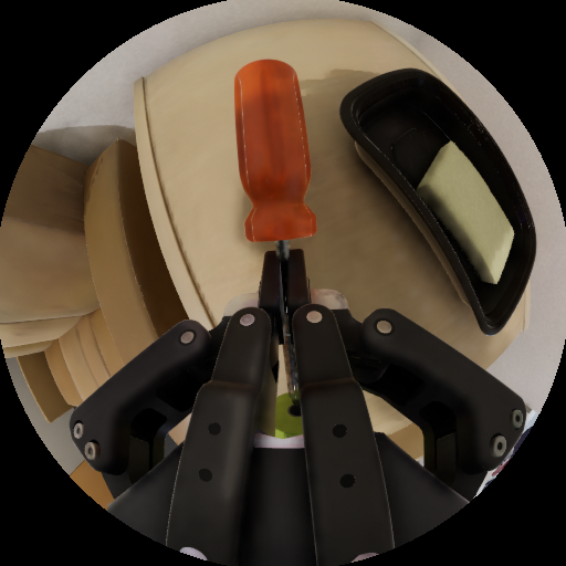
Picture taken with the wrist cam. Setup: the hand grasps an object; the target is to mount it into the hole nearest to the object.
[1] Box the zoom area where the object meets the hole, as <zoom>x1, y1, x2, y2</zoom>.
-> <zoom>250, 330, 370, 450</zoom>
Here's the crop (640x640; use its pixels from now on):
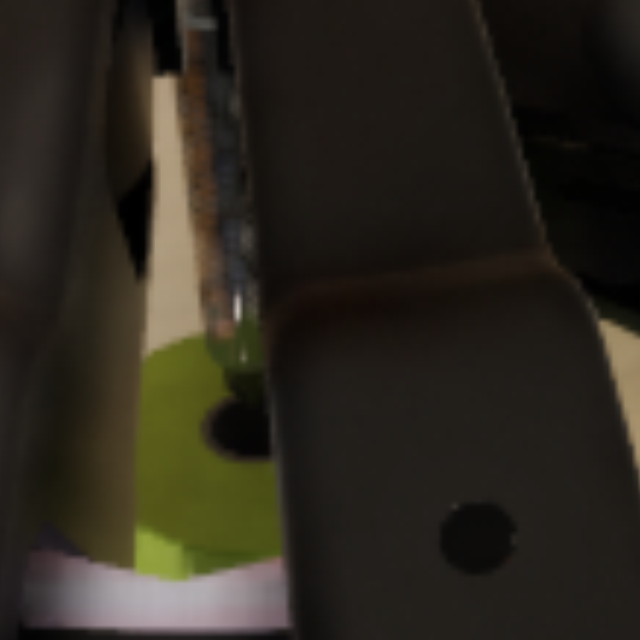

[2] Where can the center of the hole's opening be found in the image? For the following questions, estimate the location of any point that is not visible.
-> [256, 426]

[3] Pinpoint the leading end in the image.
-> [252, 404]

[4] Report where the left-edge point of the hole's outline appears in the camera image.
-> [210, 428]

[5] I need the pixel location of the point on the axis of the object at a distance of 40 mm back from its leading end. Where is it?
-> [231, 163]

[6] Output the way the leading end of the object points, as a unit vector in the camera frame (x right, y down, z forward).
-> [0.10, 0.95, 0.29]

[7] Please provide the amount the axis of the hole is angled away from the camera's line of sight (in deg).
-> 46°

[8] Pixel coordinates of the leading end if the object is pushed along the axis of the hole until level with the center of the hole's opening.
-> [253, 414]

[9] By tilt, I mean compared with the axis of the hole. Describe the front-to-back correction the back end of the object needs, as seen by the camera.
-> Leaning away from the camera

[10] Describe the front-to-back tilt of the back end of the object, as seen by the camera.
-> Leaning toward the camera

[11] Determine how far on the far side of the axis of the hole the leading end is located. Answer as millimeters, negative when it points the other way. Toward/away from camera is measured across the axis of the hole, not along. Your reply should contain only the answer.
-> +2.2

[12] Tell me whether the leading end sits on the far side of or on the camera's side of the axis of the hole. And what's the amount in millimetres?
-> far side, 2.2 mm

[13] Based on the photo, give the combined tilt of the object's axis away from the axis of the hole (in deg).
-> 9°
